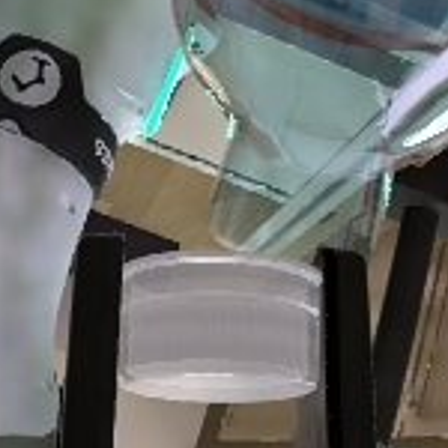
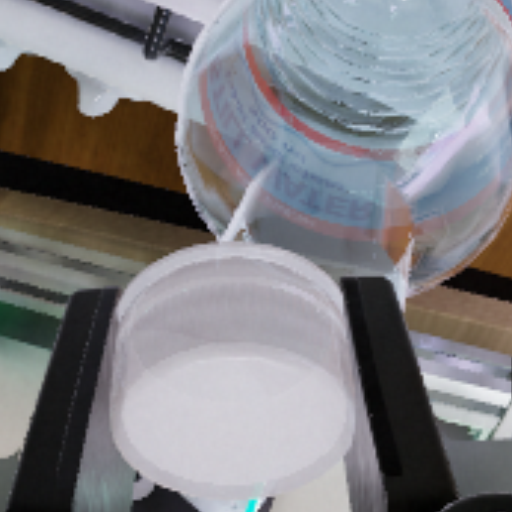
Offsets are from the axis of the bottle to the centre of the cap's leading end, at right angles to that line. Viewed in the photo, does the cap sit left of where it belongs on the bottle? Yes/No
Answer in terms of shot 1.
Yes
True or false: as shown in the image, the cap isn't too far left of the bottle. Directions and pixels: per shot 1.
False
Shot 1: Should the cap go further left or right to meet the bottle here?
right
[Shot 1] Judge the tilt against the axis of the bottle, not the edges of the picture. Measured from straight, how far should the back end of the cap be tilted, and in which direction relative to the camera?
3°, toward the camera
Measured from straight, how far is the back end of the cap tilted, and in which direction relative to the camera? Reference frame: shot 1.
3°, away from the camera
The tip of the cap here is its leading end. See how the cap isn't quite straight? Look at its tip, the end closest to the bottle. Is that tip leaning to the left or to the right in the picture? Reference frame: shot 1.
Left
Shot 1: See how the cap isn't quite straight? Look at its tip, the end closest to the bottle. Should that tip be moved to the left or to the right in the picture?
Right
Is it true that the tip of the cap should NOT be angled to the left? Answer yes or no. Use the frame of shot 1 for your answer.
yes
